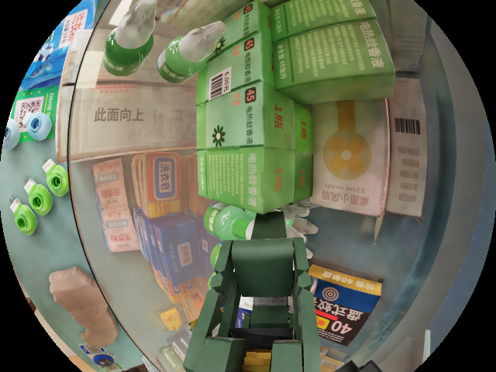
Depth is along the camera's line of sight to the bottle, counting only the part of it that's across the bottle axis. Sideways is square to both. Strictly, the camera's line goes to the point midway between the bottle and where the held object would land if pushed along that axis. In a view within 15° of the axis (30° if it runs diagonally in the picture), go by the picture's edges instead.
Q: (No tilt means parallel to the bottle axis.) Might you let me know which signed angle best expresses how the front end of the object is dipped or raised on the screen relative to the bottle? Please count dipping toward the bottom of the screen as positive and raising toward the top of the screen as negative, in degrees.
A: -7.9°
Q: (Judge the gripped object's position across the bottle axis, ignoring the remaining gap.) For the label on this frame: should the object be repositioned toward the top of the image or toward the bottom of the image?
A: Bottom
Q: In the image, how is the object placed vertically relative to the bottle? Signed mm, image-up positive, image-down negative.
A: +3.9 mm
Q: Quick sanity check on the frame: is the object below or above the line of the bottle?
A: Above
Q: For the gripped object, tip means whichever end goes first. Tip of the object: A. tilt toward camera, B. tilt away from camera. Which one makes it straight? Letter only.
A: A
